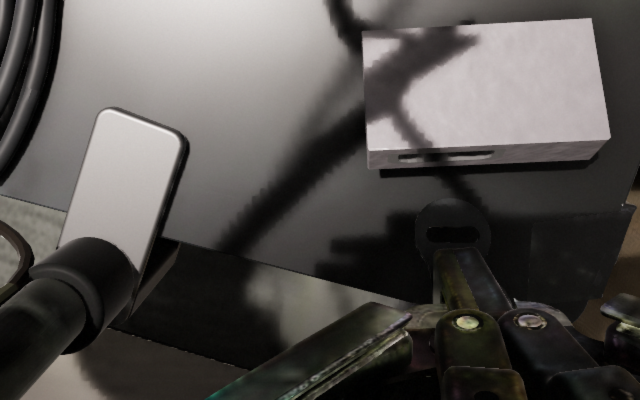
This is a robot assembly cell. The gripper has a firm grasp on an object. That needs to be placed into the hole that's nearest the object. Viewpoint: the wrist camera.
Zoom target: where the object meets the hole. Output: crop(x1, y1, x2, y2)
crop(360, 120, 520, 280)
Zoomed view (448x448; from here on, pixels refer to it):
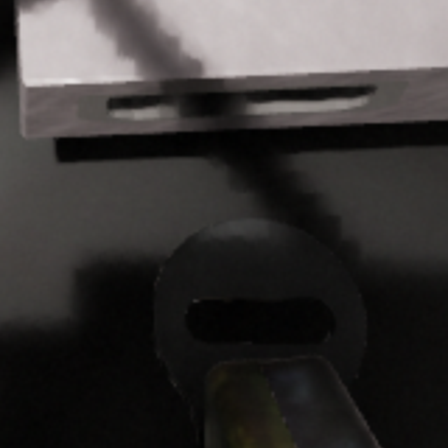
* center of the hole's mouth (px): [238, 103]
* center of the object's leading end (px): [249, 217]
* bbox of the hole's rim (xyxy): [106, 85, 374, 119]
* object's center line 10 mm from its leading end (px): [256, 315]
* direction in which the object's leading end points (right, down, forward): [-0.01, -0.95, 0.30]
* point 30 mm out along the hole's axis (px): [264, 400]
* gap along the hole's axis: 11.2 mm
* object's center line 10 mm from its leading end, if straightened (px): [257, 316]
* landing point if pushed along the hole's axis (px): [240, 111]

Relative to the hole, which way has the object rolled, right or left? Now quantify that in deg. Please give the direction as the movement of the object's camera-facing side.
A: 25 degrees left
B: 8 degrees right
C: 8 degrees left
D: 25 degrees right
B

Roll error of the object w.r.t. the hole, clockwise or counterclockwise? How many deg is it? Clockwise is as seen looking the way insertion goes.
8 degrees clockwise

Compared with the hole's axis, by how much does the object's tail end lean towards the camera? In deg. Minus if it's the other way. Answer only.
1

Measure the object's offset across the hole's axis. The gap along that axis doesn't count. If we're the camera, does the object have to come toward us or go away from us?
toward us

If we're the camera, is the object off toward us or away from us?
away from us
